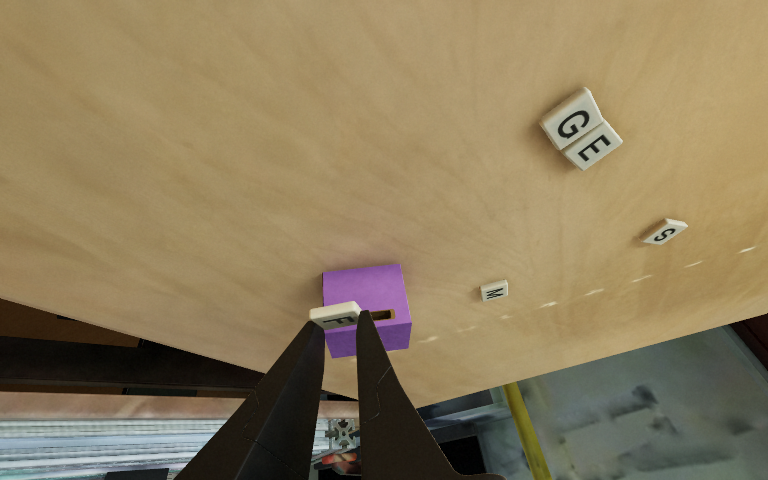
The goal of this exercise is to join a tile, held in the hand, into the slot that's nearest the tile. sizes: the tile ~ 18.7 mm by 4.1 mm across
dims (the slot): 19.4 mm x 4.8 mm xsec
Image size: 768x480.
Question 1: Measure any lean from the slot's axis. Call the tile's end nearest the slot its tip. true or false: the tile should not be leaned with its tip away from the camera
true
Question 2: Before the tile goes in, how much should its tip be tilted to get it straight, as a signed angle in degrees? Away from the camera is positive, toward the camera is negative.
-8.5°
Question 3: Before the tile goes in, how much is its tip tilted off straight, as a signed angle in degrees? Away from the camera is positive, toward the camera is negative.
+8.5°
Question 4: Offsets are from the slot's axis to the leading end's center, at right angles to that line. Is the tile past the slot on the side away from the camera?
No
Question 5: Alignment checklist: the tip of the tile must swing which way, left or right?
left
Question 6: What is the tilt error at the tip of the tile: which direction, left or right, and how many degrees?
Right, 11.6°
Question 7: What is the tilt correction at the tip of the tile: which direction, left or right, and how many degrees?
Left, 11.6°
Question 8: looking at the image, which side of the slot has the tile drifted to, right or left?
left
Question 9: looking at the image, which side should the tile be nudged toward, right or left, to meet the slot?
right
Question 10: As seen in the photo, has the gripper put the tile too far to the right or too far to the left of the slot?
It has put it too far to the left.
